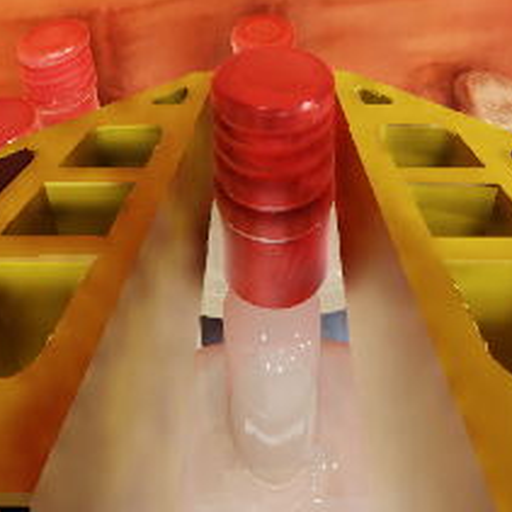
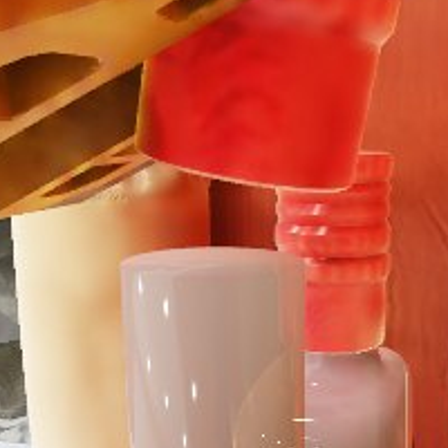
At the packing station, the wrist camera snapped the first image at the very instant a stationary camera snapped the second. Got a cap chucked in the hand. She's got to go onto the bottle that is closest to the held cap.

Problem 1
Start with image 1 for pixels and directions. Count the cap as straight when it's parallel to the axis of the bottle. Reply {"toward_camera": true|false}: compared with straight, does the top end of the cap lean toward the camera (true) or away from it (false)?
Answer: {"toward_camera": false}

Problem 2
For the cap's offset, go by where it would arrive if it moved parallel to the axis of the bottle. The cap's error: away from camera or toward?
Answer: Away from the camera.

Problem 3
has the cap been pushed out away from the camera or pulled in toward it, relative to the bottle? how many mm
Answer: pushed out away from the camera, 4 mm

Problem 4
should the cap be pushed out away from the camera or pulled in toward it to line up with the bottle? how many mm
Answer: pulled in toward the camera, 4 mm

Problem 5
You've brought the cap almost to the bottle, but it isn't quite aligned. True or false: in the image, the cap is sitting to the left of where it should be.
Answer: False

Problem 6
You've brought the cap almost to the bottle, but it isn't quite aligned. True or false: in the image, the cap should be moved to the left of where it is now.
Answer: True

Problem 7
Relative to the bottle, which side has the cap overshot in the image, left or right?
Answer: Right
